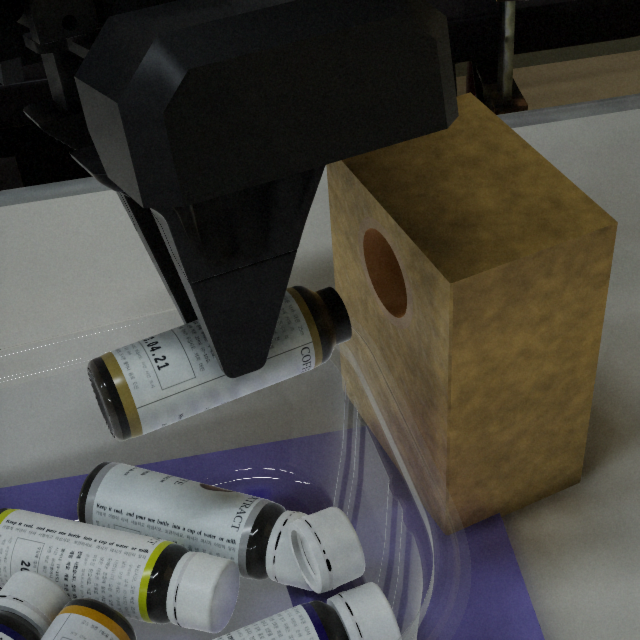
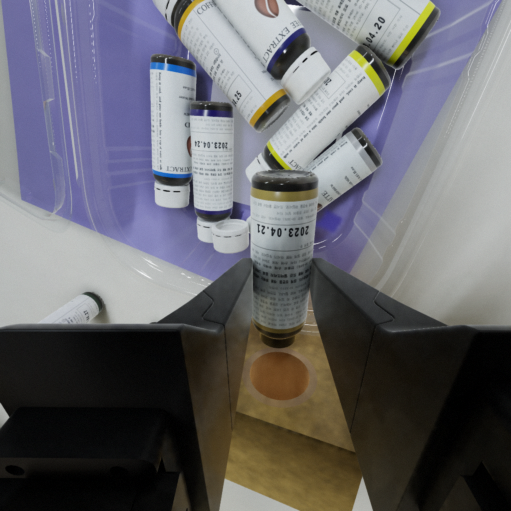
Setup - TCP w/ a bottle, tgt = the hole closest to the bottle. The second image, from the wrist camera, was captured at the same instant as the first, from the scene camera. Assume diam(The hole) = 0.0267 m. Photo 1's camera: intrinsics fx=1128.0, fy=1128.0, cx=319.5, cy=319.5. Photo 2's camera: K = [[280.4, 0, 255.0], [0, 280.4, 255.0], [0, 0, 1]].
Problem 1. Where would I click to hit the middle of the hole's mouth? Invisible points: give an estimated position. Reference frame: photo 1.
(384,273)
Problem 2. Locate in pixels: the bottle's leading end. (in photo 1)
(338,313)
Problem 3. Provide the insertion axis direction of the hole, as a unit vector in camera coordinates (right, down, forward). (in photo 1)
[0.90, -0.33, 0.27]
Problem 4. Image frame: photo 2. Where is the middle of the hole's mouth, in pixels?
(279,373)
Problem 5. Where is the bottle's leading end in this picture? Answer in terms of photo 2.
(277,335)
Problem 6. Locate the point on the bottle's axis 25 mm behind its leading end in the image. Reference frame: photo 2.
(279,286)
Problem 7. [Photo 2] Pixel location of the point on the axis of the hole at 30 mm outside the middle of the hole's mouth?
(283,319)
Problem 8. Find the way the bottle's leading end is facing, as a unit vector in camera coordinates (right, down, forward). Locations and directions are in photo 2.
[0.00, 0.91, 0.42]
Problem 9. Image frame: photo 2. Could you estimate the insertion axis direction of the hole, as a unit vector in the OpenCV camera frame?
[-0.01, 0.91, 0.42]
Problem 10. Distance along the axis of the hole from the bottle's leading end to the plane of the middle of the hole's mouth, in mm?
16 mm
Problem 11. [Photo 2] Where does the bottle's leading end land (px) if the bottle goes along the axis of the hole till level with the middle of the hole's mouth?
(276,362)
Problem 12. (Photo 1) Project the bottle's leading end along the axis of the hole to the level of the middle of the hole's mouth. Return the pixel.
(390,294)
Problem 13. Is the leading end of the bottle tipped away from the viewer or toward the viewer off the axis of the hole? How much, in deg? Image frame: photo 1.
0°
